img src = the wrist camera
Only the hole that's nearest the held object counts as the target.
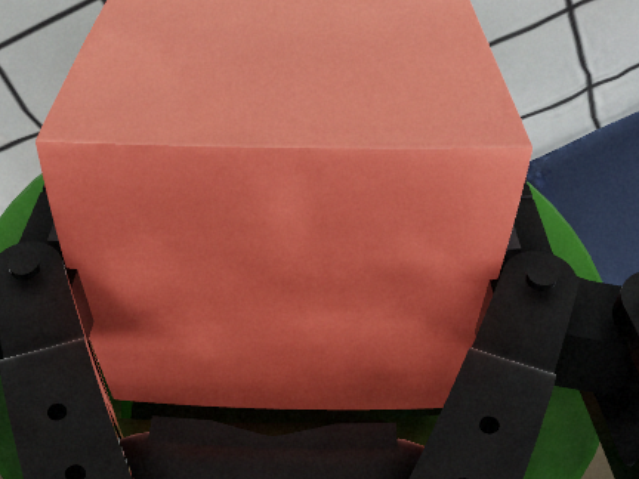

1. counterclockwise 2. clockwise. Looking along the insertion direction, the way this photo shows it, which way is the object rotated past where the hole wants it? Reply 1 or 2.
2

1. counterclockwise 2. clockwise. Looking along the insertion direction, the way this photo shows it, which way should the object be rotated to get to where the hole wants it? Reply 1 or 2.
1

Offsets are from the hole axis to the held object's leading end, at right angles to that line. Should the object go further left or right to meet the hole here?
right

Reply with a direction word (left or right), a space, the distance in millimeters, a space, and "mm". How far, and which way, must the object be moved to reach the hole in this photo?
right 1 mm

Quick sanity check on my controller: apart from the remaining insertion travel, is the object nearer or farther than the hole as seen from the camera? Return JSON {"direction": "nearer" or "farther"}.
{"direction": "nearer"}

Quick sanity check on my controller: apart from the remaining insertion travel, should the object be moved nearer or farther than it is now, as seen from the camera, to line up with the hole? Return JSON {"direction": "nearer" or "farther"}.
{"direction": "farther"}

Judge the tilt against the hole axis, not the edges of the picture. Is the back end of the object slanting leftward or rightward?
It slants leftward.

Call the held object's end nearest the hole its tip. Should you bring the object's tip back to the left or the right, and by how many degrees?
The left, 3°
